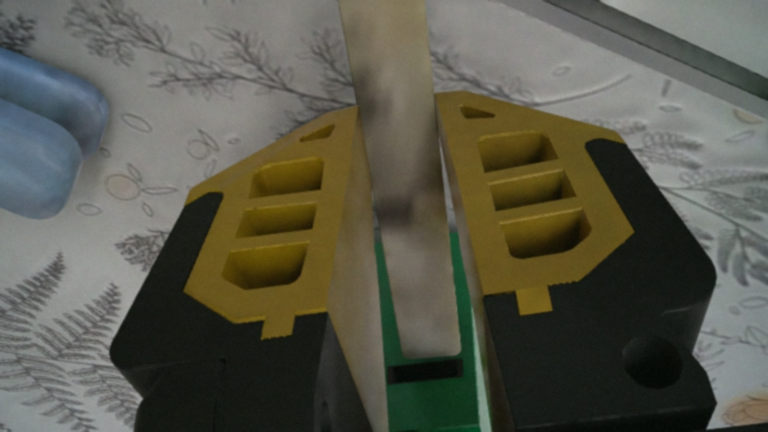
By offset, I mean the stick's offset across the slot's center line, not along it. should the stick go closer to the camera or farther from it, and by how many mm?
closer to the camera, 1.9 mm
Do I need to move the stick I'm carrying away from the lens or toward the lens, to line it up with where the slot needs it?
I need to move it toward the lens.
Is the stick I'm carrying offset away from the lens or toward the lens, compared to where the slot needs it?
It's offset away from the lens.
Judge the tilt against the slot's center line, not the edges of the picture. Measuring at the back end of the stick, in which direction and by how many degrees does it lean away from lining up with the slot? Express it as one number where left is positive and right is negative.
-4°
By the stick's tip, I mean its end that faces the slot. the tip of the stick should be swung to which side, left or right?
right
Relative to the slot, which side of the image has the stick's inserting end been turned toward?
Left
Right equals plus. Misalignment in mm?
2.8 mm
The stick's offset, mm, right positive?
2.8 mm
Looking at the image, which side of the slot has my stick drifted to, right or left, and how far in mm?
Right, 2.8 mm
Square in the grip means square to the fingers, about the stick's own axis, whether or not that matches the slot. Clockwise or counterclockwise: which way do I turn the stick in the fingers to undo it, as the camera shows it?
counterclockwise
